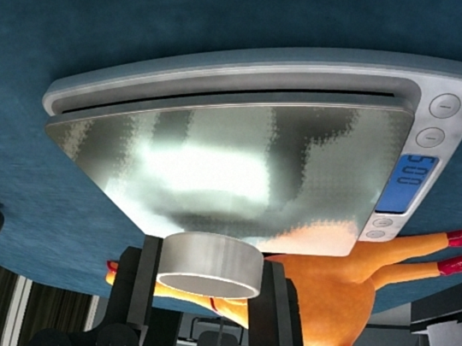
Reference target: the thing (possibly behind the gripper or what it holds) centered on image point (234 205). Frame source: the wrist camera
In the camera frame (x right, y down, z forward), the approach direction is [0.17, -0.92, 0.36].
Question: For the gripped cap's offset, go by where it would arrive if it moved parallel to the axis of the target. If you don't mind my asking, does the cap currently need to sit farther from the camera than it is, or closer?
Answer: closer
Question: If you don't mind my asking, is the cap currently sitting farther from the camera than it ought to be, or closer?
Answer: farther
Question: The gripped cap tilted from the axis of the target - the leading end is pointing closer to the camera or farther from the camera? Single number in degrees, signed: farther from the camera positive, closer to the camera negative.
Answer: -1
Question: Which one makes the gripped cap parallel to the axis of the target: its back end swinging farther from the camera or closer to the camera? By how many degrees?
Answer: Closer, 1 degree
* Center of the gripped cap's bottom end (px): (212, 249)
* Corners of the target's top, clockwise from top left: (36, 126), (421, 109), (349, 257), (155, 245)
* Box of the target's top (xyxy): [36, 109, 421, 257]
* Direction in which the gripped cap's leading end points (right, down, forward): [0.18, -0.92, 0.35]
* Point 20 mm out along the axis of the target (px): (227, 260)
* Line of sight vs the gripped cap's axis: 73 degrees
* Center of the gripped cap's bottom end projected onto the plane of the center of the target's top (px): (216, 224)
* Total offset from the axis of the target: 20.6 mm
